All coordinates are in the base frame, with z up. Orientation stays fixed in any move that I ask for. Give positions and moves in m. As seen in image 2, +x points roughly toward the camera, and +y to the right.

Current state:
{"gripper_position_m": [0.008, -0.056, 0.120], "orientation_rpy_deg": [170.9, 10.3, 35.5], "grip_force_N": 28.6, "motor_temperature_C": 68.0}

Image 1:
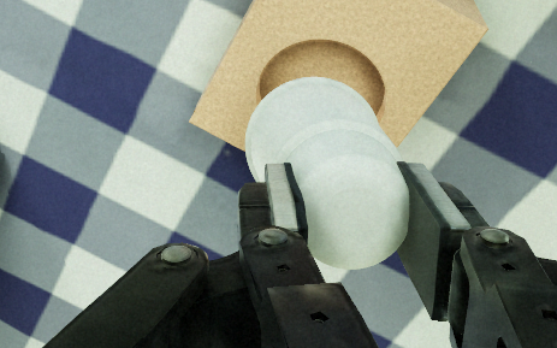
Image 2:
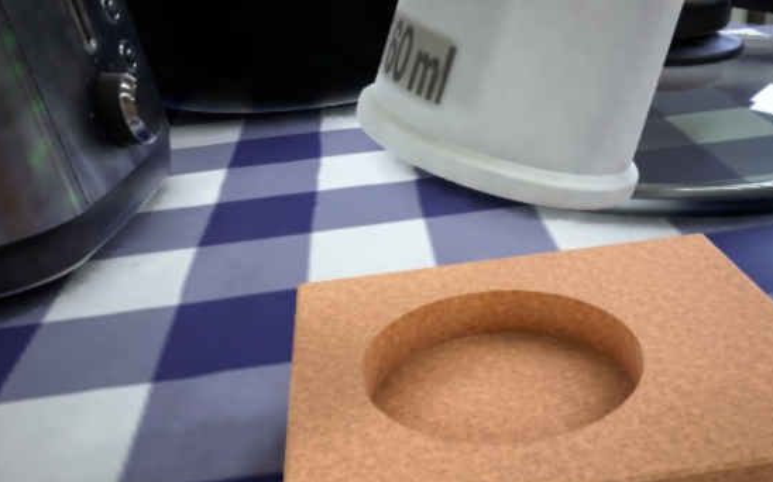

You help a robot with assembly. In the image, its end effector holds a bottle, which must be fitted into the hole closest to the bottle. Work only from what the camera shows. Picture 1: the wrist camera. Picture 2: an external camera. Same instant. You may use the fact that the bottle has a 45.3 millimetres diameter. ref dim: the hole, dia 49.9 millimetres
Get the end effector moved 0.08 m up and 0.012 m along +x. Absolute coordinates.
[0.020, -0.056, 0.200]
